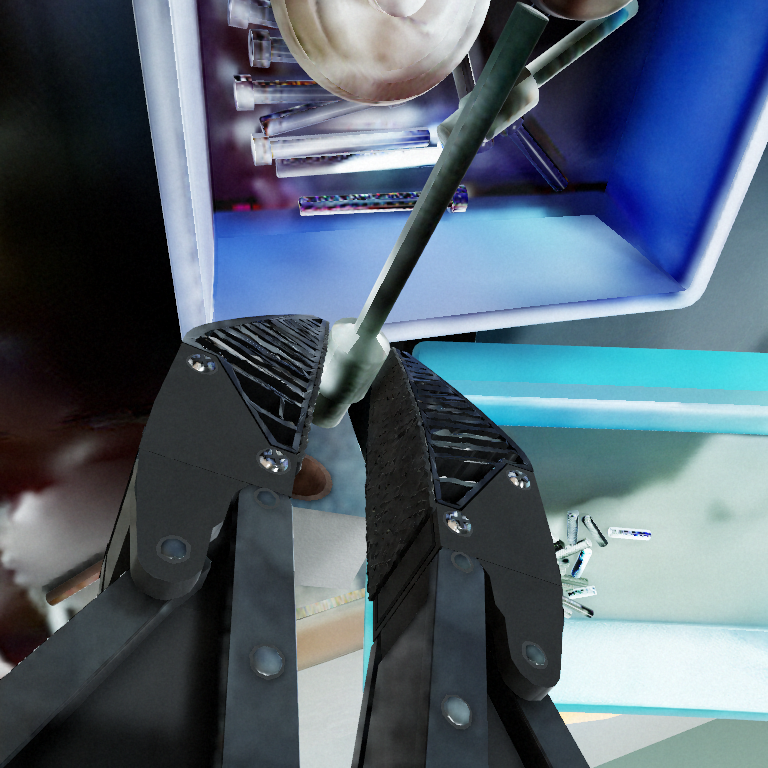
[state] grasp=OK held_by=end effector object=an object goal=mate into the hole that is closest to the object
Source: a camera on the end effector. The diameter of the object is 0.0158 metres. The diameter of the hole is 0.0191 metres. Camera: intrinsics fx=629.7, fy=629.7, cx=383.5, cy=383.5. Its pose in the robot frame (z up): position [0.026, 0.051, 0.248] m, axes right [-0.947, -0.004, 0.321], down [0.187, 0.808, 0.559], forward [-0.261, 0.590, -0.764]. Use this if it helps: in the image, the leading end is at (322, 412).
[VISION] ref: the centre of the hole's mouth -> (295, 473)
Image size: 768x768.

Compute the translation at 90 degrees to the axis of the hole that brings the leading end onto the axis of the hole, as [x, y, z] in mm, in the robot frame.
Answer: [1.2, -0.6, 3.0]
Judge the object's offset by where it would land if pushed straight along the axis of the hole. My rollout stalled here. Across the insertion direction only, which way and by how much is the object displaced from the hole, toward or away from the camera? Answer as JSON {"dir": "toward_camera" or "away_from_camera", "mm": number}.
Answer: {"dir": "away_from_camera", "mm": 3.3}
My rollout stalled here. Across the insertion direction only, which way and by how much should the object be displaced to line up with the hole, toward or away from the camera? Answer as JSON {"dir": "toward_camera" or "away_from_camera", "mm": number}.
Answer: {"dir": "toward_camera", "mm": 3.3}
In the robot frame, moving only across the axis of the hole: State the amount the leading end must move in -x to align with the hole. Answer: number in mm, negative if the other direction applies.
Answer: -1.2
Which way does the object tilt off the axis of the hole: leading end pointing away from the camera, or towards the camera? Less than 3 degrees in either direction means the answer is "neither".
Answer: Away
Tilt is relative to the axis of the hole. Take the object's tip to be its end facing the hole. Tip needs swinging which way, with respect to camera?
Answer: Toward the camera.
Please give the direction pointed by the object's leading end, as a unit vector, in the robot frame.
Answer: [0.32, 0.91, -0.26]
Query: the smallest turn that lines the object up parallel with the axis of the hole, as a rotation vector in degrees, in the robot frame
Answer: [14, -6, -5]
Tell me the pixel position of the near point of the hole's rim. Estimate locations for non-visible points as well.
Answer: (287, 492)
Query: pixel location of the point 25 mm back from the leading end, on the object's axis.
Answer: (354, 352)
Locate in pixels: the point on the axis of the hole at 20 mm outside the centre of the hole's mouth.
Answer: (320, 419)
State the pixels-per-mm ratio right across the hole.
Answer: 3.4
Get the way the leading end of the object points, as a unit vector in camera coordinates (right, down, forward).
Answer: [-0.39, 0.65, 0.65]
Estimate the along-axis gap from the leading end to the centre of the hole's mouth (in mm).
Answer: 20.5
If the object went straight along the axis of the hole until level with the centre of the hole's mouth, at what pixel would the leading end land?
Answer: (297, 467)
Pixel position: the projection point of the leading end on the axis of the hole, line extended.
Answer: (320, 418)
